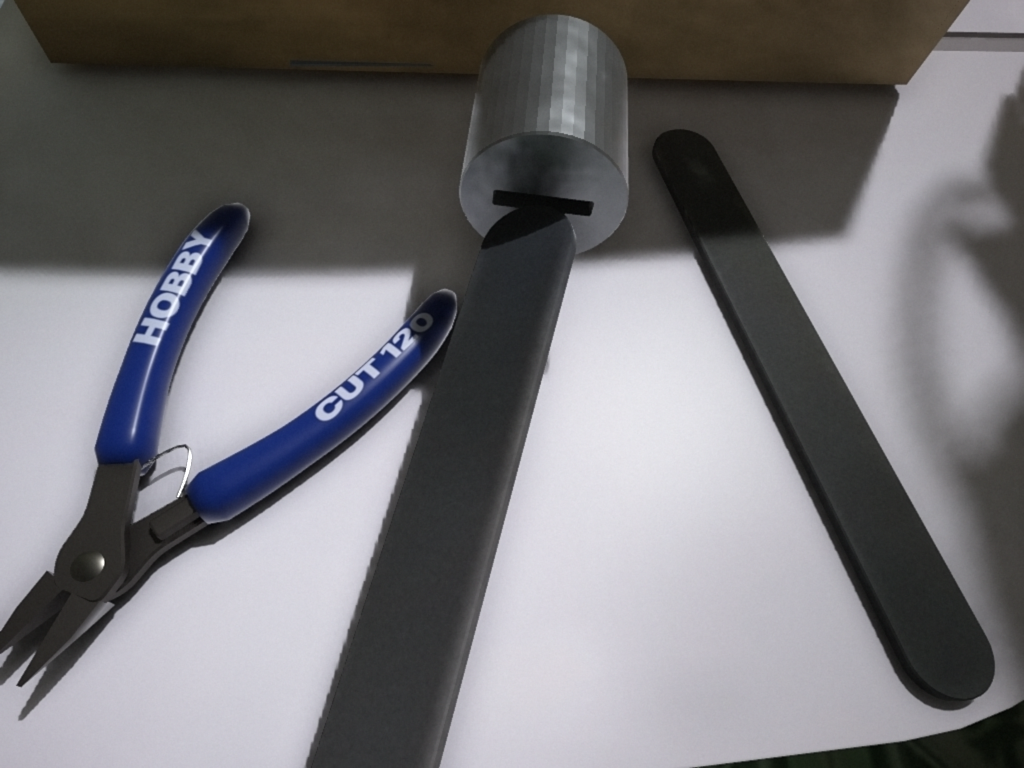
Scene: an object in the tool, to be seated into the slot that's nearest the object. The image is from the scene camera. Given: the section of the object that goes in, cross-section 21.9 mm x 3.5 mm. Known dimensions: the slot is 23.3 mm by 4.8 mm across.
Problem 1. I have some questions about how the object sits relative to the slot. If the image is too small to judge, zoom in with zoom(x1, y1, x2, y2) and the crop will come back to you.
zoom(350, 170, 710, 530)
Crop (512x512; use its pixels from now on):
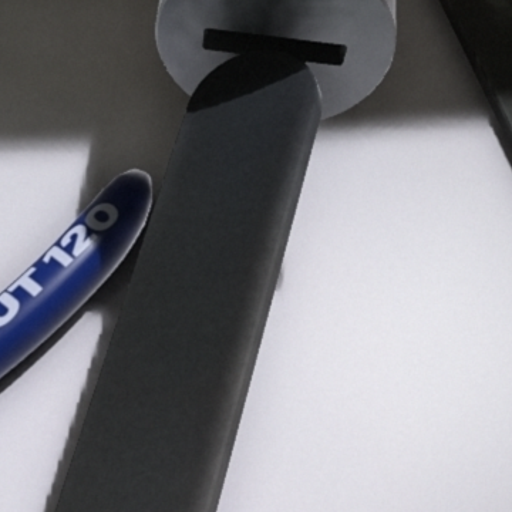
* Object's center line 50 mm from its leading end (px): [184, 338]
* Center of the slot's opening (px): [274, 47]
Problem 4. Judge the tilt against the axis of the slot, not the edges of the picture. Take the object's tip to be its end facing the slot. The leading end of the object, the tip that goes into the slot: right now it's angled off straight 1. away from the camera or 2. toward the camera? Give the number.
2
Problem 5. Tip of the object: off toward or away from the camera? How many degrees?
Toward, 9°
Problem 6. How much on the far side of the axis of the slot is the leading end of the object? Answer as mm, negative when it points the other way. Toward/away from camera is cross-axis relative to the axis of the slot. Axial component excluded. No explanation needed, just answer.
1
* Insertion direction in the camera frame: [0.08, -0.87, 0.49]
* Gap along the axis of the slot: 1 mm
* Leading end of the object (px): [269, 55]
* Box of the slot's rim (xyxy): [202, 27, 348, 66]
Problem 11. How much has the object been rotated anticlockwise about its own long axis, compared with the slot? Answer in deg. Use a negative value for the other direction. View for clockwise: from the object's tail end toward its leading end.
23
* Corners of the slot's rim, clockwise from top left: [203, 27], [348, 45], [342, 66], [202, 49]
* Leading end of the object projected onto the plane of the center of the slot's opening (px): [269, 49]
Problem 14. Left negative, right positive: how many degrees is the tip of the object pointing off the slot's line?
10°
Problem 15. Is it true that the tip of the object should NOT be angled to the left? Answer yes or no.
no
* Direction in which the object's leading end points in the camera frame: [0.26, -0.90, 0.34]
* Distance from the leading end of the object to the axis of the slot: 1 mm
